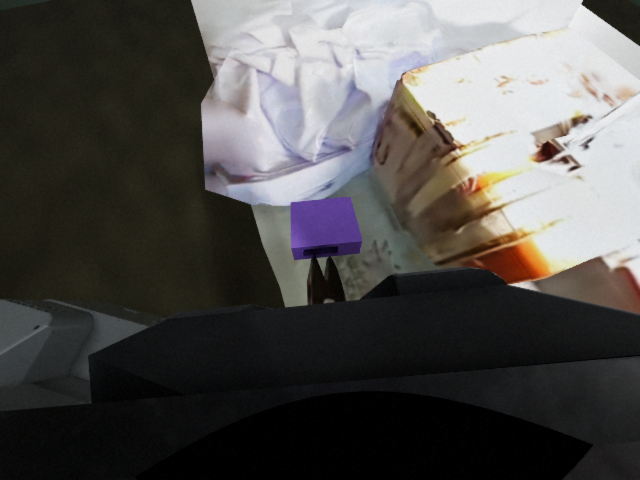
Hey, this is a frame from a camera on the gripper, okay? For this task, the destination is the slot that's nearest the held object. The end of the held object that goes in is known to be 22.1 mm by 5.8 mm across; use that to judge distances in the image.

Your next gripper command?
Turn the held object 24 deg anticlockwise, as seen from its tail end. Then slide it straight in.
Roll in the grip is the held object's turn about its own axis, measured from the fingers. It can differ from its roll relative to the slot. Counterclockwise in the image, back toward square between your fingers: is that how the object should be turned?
Yes
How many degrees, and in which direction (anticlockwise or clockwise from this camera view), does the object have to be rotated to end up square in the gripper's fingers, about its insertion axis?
27°, anticlockwise
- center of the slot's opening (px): (320, 251)
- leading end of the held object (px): (320, 256)
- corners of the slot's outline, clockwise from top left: (302, 249), (338, 246), (337, 252), (303, 256)
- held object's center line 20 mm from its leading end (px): (324, 283)
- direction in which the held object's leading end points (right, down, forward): [-0.10, -0.78, 0.62]
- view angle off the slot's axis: 55 deg
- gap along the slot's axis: 3.7 mm
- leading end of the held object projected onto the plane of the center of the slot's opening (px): (320, 251)
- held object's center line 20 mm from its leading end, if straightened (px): (324, 283)
